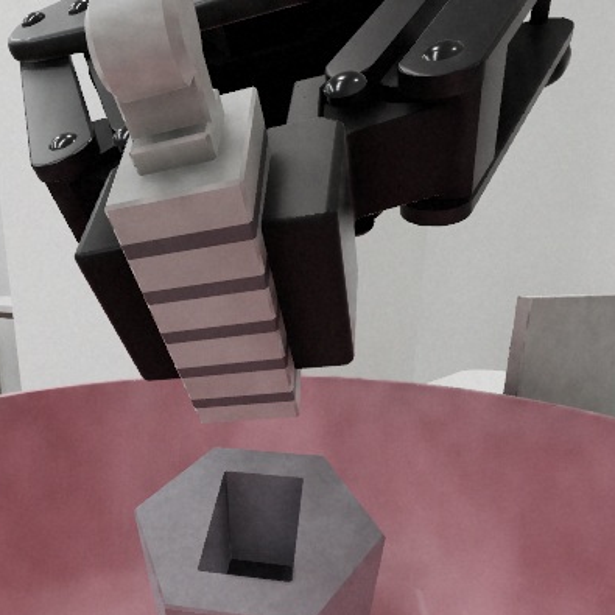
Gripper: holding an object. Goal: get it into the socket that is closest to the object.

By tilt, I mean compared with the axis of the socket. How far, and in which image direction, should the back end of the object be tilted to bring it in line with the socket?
12° to the right
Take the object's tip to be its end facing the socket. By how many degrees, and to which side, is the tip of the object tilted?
12° to the right
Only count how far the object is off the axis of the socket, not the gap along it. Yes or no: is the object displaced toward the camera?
No
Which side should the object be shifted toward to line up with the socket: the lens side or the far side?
the lens side
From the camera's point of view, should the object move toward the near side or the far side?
Toward the near side.
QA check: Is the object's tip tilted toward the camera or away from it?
The tip is tilted 18° away from the camera.
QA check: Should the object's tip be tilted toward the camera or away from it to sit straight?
The tip should be tilted 18° toward the camera.
